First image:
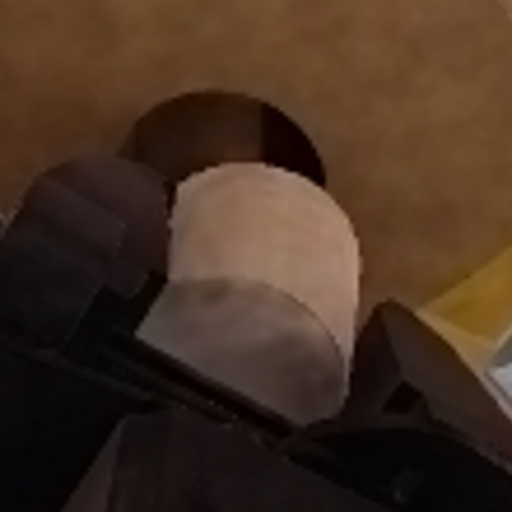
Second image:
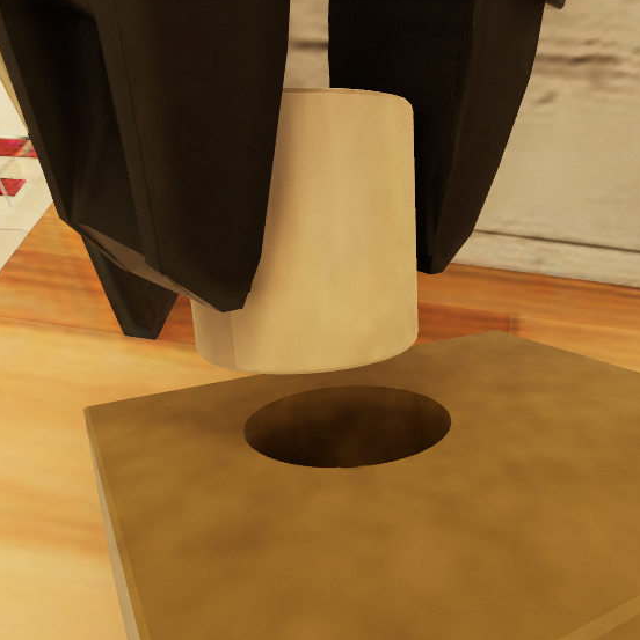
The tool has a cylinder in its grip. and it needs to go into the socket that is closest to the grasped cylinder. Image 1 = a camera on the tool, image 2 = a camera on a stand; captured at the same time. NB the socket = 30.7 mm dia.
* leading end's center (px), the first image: (251, 256)
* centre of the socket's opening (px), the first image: (218, 189)
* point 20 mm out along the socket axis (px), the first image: (198, 256)
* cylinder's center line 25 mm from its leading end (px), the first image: (227, 357)
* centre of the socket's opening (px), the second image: (348, 419)
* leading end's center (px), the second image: (310, 343)
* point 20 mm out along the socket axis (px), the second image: (342, 288)
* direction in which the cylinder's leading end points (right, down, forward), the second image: [0.04, 0.96, 0.26]
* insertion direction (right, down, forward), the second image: [0.03, 0.96, 0.27]
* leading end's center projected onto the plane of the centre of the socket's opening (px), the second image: (315, 435)
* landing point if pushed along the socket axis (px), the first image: (262, 210)
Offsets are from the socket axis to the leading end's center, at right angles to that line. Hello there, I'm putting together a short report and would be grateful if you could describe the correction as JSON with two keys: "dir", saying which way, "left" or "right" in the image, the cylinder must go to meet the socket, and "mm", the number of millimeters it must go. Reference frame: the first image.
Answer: {"dir": "left", "mm": 6.7}
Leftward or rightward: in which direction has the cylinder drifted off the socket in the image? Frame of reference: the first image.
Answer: Rightward
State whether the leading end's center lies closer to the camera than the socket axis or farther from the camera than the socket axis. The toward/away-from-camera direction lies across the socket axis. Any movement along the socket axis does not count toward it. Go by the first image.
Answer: farther
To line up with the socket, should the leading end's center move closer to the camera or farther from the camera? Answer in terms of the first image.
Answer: closer
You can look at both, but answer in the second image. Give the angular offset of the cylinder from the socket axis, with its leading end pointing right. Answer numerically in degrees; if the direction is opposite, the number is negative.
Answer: +1
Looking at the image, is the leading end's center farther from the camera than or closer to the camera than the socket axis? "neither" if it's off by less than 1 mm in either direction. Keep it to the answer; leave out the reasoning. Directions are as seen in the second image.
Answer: closer
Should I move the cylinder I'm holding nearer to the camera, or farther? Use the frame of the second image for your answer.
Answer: I should move it farther.
